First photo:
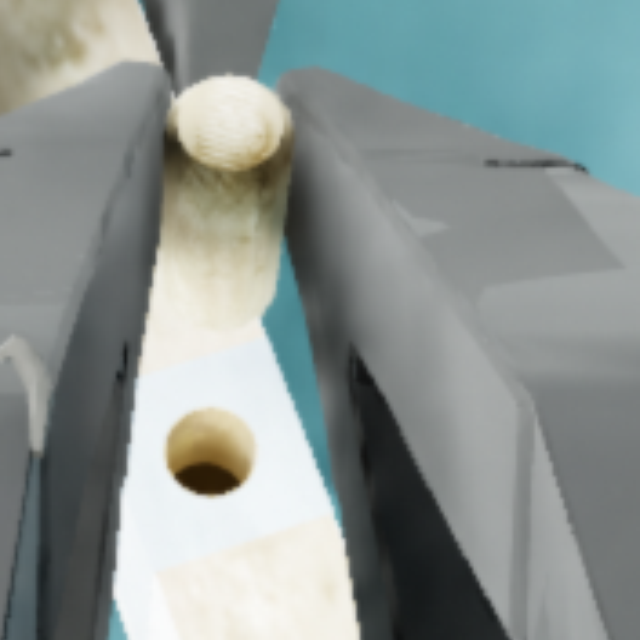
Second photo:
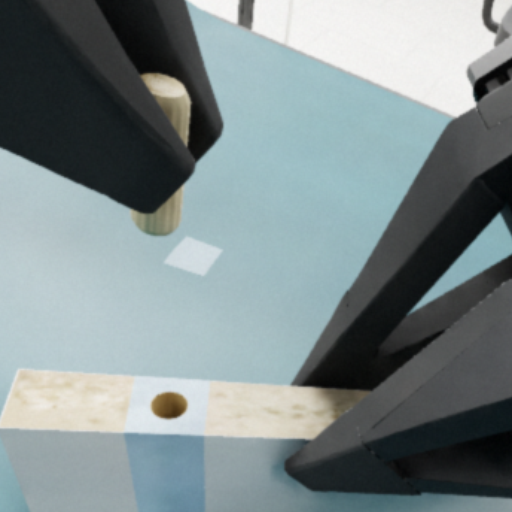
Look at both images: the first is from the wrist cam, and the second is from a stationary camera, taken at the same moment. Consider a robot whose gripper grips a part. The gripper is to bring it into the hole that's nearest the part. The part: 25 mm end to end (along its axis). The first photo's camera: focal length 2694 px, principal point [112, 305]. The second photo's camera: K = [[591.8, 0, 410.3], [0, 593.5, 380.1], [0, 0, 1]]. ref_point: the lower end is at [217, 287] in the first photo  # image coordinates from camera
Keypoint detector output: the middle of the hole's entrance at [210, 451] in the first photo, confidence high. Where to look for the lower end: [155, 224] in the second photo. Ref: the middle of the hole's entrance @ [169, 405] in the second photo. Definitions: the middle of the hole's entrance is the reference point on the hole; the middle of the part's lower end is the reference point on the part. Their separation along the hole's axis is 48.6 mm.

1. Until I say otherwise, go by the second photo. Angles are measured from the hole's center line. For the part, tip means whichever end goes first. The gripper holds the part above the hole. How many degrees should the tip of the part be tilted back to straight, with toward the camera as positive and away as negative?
+2°
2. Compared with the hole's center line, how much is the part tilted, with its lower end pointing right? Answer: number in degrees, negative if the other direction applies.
-3
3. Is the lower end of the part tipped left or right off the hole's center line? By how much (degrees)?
3° left
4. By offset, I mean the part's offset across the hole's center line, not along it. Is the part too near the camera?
No
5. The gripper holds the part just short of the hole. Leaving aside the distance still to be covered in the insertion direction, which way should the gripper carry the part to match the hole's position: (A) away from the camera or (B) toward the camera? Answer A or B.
B
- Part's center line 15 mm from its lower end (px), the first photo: [224, 192]
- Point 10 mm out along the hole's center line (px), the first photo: [214, 418]
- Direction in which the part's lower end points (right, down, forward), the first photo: [0.00, 0.39, 0.92]
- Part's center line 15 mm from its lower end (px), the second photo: [159, 146]
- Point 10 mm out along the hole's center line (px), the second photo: [168, 377]
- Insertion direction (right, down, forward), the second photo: [-0.28, 0.65, 0.71]
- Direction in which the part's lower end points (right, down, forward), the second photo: [-0.34, 0.62, 0.71]
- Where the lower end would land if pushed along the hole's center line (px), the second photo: [161, 399]
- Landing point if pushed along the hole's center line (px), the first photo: [200, 477]
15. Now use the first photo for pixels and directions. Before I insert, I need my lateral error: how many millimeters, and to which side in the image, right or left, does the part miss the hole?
1 mm, left
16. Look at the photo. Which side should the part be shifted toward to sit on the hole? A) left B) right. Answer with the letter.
B
